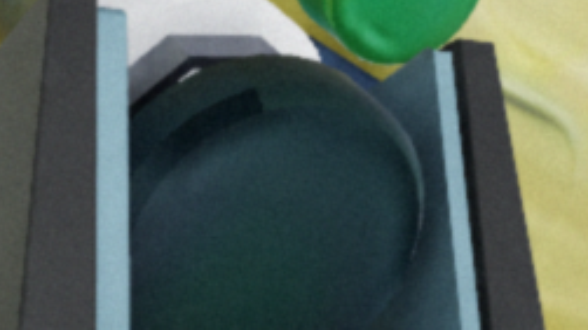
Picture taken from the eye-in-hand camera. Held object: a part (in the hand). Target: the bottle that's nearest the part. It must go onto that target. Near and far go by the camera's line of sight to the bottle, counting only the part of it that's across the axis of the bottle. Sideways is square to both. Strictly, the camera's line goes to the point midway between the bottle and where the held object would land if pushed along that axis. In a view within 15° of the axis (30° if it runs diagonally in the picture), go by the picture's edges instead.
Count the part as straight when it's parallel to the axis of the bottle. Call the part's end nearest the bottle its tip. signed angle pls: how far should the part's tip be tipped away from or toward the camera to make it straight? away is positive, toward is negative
-6°
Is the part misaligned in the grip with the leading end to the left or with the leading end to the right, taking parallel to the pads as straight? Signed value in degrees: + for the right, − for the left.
0
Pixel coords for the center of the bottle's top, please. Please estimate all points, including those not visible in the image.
(213, 171)
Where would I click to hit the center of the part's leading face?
(241, 206)
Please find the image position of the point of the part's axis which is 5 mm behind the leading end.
(260, 230)
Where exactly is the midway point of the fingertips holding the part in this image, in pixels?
(225, 74)
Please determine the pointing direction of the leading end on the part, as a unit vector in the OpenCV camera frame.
[-0.36, -0.30, 0.88]
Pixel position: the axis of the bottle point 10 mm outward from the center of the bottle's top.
(256, 221)
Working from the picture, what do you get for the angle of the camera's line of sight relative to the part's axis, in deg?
34°
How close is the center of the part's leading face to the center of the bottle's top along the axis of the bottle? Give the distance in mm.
6.8 mm
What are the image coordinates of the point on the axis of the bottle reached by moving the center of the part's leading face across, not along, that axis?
(242, 205)
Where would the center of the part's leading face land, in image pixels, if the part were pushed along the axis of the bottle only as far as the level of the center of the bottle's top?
(213, 172)
